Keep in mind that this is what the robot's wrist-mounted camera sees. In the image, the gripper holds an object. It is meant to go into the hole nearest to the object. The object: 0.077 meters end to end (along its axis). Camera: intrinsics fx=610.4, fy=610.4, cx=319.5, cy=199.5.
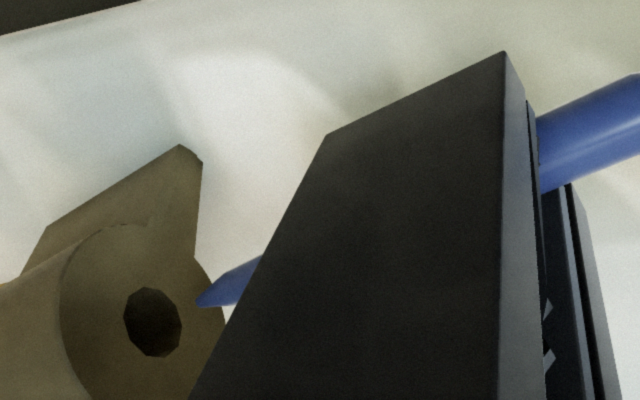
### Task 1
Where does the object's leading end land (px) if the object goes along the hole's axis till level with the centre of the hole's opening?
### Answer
(177, 311)
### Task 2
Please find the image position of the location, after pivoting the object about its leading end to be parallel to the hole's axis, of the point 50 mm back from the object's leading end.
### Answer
(459, 189)
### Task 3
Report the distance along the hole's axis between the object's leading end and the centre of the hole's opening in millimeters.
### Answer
5.5 mm
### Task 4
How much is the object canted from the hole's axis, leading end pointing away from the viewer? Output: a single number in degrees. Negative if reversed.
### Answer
-4.4
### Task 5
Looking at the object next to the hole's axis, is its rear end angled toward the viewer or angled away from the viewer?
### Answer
away
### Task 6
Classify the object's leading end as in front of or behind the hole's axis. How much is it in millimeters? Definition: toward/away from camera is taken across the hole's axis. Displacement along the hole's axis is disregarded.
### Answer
behind, 6.0 mm
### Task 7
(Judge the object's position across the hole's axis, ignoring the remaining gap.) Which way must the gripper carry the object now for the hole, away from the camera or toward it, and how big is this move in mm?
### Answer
Toward the camera, 6.0 mm.
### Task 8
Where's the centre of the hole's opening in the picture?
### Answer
(154, 321)
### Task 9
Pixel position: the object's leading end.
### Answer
(199, 302)
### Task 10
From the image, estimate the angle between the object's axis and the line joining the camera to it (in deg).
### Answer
52.3°
